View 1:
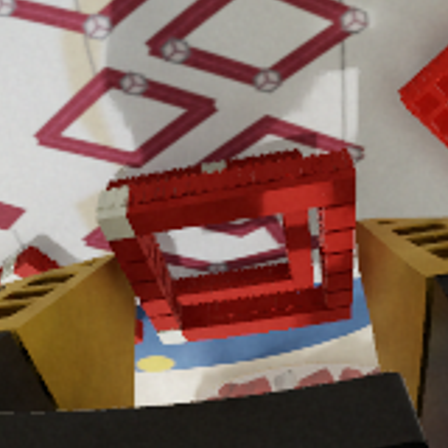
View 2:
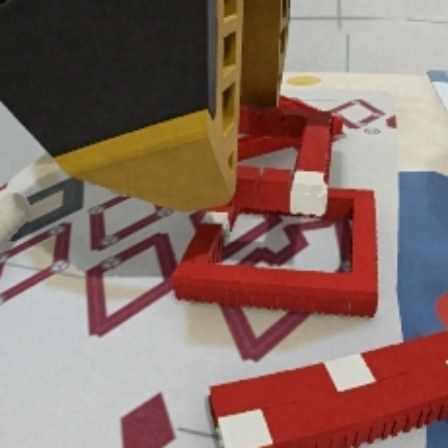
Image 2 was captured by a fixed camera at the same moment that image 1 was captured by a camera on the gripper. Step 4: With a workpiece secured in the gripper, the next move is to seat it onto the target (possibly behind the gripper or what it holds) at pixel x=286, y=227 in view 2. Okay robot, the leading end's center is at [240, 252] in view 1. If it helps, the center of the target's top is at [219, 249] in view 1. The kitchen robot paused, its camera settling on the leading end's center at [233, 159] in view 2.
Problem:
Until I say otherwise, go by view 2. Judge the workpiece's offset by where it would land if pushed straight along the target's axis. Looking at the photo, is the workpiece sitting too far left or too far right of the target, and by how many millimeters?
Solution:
Too far left, 14.7 mm
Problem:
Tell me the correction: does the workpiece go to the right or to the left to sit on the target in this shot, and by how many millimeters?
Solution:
To the right, 14.7 millimeters
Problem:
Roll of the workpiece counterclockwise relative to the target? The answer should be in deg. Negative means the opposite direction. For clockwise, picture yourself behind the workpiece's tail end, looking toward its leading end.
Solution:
-1
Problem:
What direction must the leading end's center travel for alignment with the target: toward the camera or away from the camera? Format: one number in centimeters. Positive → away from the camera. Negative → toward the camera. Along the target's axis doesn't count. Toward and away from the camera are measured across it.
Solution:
-1.16
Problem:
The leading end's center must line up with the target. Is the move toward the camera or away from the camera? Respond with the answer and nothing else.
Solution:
toward
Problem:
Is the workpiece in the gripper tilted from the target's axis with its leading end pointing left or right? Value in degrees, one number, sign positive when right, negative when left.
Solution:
-3
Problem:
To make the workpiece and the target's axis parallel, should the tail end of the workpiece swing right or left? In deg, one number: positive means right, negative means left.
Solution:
-3
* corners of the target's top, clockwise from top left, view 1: [102, 199], [303, 165], [316, 289], [156, 312]
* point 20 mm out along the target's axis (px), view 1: [220, 301]
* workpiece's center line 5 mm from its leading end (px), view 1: [241, 268]
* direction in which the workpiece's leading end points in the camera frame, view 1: [-0.05, -0.71, 0.71]
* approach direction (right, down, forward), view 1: [-0.05, -0.66, 0.75]
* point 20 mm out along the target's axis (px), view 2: [284, 166]
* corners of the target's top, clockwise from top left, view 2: [221, 183], [375, 189], [379, 292], [169, 276]
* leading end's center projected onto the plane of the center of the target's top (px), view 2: [238, 211]
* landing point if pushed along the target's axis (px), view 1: [236, 205]
